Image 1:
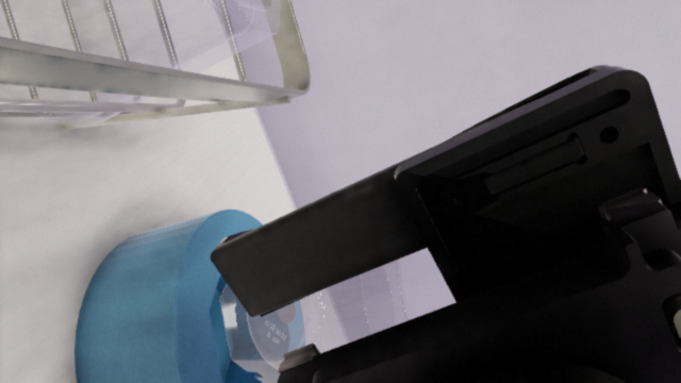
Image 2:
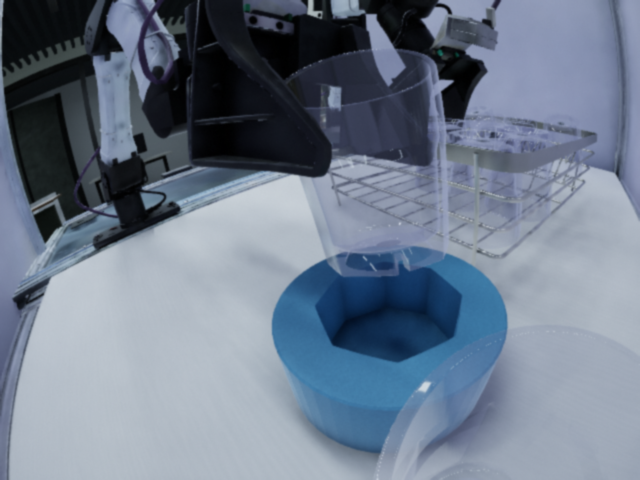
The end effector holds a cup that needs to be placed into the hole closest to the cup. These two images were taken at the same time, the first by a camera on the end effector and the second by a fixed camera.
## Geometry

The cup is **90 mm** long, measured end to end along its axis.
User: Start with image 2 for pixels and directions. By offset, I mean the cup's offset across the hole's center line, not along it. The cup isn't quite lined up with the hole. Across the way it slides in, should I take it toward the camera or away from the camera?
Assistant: toward
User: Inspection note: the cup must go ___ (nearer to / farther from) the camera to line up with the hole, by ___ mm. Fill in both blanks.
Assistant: Nearer to, 16 mm
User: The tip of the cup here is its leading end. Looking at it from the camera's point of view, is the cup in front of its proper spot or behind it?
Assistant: behind
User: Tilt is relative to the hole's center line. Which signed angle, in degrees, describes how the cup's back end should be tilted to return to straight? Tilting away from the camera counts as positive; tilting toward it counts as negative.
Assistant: -13.9°
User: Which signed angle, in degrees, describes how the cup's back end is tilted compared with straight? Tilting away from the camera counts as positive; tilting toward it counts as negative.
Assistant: +13.9°
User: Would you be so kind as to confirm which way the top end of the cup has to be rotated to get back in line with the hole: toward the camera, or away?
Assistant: Toward
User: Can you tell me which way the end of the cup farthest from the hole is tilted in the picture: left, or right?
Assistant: Left
